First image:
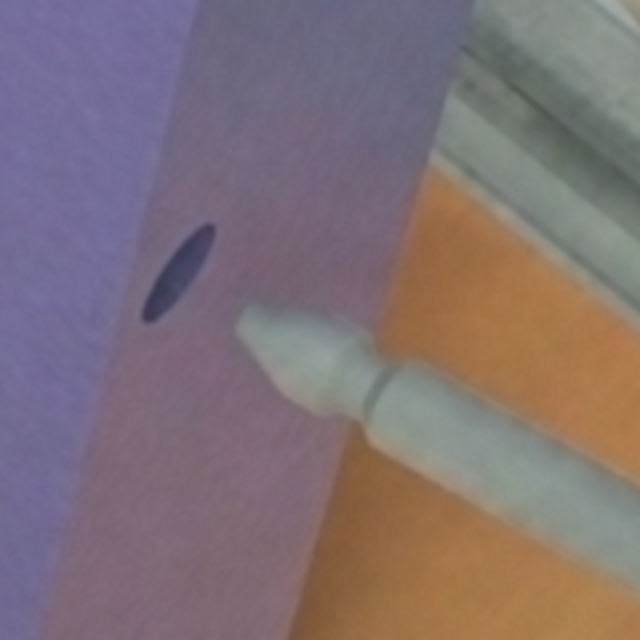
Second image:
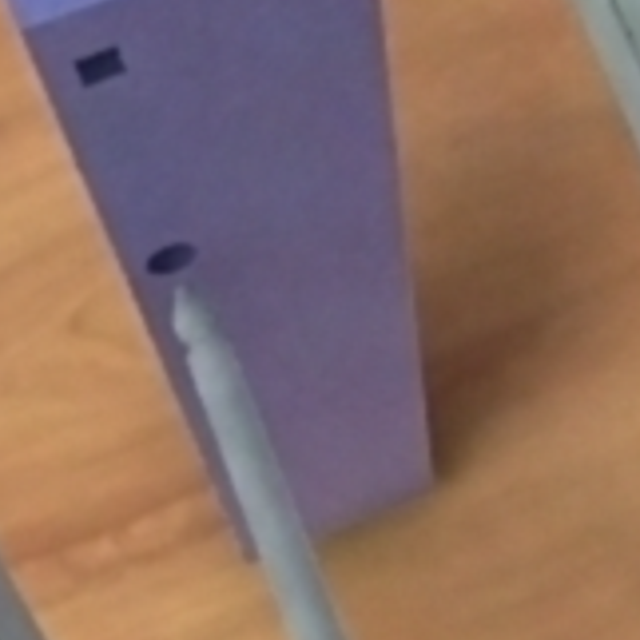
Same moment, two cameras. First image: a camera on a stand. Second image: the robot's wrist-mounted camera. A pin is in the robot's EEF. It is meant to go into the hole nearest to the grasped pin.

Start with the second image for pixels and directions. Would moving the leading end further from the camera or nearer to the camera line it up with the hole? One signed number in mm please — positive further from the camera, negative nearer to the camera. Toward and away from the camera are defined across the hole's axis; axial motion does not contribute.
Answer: -0.1

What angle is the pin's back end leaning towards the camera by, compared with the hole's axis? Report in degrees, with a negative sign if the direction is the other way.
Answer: 9

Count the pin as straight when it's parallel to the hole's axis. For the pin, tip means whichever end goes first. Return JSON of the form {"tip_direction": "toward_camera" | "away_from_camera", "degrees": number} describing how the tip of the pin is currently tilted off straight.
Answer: {"tip_direction": "away_from_camera", "degrees": 9}
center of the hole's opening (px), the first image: [179, 273]
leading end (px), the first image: [243, 316]
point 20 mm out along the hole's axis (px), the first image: [437, 454]
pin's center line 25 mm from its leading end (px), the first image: [577, 505]
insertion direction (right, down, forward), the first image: [-0.78, -0.54, 0.32]
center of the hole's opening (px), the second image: [171, 259]
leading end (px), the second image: [184, 288]
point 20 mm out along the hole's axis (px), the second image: [218, 382]
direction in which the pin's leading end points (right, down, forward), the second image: [-0.32, -0.74, 0.59]
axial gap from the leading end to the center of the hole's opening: 4.9 mm
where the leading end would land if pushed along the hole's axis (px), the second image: [173, 259]
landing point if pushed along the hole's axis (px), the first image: [180, 272]

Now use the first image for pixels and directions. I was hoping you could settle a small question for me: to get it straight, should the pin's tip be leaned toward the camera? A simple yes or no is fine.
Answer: Yes

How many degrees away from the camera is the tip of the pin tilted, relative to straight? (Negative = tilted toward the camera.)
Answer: 8°
